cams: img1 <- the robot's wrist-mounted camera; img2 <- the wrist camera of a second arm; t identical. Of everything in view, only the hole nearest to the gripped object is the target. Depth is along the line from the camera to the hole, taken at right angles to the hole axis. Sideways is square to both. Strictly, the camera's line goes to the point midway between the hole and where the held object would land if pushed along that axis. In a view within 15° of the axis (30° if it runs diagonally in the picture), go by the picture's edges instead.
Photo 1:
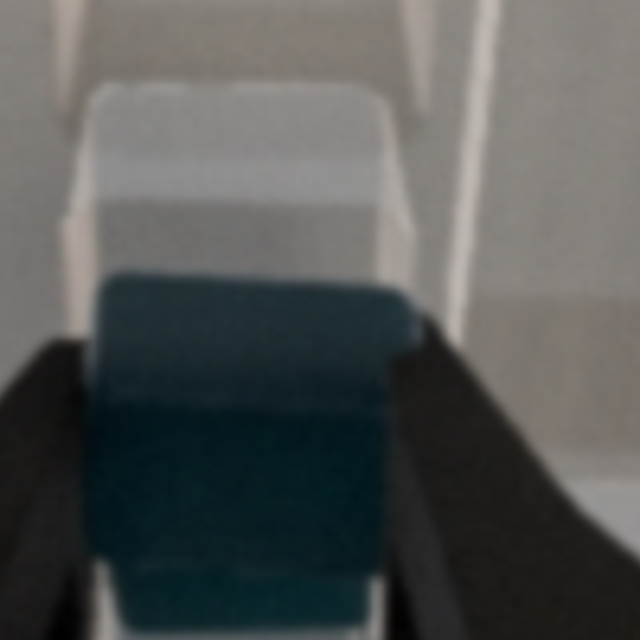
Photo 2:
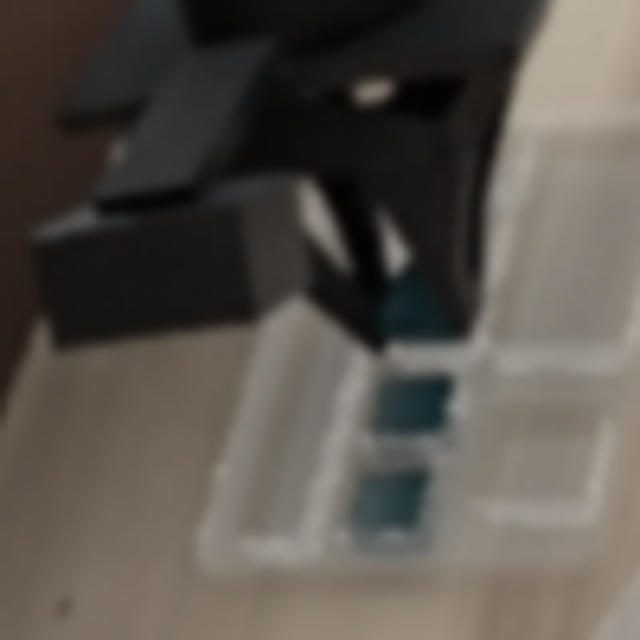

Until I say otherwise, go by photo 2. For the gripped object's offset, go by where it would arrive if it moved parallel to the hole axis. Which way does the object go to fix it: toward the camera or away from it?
Away from the camera, 2 mm.
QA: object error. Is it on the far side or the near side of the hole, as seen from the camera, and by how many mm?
Near side, 2 mm
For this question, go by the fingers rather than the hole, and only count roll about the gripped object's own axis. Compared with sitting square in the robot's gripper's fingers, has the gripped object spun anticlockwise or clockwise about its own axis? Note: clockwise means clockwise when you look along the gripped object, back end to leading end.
clockwise
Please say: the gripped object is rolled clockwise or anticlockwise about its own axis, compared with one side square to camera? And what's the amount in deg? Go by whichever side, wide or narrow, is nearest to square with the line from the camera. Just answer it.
clockwise, 36°
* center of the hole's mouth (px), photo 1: x=237, y=327
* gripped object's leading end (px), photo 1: x=244, y=362
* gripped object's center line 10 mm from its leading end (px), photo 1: x=246, y=495
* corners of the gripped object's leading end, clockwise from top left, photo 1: x=96, y=252, x=419, y=273, x=380, y=462, x=85, y=443
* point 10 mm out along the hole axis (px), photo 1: x=237, y=455
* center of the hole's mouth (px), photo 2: x=435, y=311
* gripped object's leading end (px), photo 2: x=434, y=314
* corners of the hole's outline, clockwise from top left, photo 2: x=405, y=278, x=487, y=274, x=467, y=345, x=383, y=348
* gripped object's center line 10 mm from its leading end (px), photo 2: x=423, y=291
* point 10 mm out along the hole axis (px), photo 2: x=424, y=287
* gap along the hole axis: 1 mm
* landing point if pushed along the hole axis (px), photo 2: x=435, y=317
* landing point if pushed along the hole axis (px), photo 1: x=244, y=348
